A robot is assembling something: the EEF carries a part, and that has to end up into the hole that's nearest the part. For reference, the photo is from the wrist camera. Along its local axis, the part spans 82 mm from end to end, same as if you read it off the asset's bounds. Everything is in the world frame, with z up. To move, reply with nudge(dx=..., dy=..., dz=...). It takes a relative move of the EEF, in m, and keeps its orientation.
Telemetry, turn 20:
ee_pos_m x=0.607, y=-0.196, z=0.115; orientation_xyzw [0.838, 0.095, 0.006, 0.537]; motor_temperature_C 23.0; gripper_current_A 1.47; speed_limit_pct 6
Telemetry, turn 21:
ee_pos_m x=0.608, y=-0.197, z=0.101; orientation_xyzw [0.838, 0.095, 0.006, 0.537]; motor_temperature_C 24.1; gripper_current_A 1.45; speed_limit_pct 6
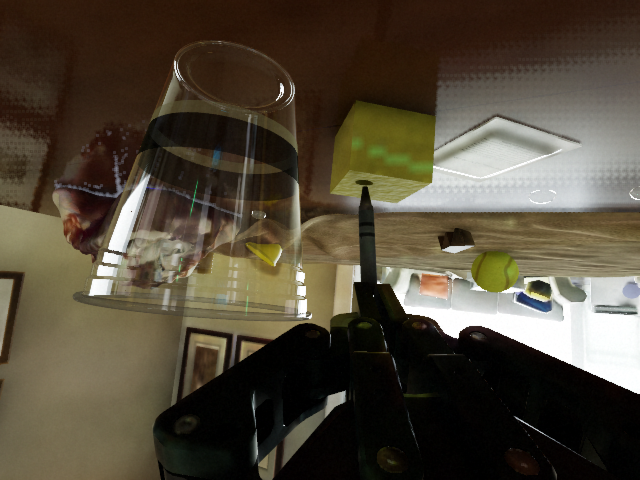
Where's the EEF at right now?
x=0.608, y=-0.197, z=0.101
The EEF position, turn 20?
x=0.607, y=-0.196, z=0.115
